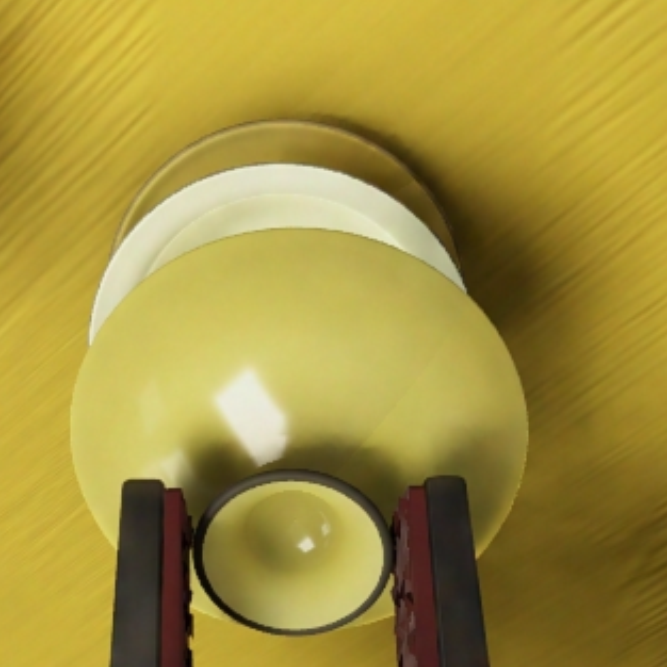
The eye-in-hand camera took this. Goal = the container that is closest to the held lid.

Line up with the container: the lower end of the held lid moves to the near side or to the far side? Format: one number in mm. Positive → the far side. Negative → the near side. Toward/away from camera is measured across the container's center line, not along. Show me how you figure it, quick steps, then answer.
Leading end at (297, 450), container at (282, 365)
Gap along the axis ≈ 65.5 mm
Pushed straight in, it lands at (305, 326)
Its miss has a component of 40.5 px to the near side
Scale that way ≈ 4.16 px/mm
Offset = 40.5 / 4.16 = 9.7 mm
Answer: 9.7
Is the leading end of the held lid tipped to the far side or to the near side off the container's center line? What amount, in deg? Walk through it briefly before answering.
If it were straight, the held lid would be seen about 25° from end-on
It's seen about 29° from end-on
Its tail end leans 29 - 25 = 4° to the far side, so its leading end points to the near side
Answer: 4° to the near side
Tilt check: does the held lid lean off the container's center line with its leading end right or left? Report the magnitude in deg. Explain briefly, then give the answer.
Leading end at (297, 450)
30 mm back along its center line: (292, 554)
If it were straight, that would be at (291, 544)
The difference has a component of 2.7 px right
At about 7.25 px/mm, that's 2.7 / 7.25 = 0.4 mm
Its tail end leans asin(0.4 / 30) = 1° that way, so its leading end points left
Answer: 1° left
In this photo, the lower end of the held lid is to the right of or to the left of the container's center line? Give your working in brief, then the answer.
Leading end at (297, 450), container at (282, 365)
Gap along the axis ≈ 65.5 mm
Pushed straight in, it lands at (305, 326)
Its miss has a component of 19.7 px right
Scale that way ≈ 4.37 px/mm
Offset = 19.7 / 4.37 = 4.5 mm
Answer: Right
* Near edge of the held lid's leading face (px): (320, 226)
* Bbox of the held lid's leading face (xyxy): [71, 226, 526, 626]
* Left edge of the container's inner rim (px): (95, 346)
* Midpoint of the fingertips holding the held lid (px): (292, 505)
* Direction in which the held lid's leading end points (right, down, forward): [0.03, -0.51, 0.86]
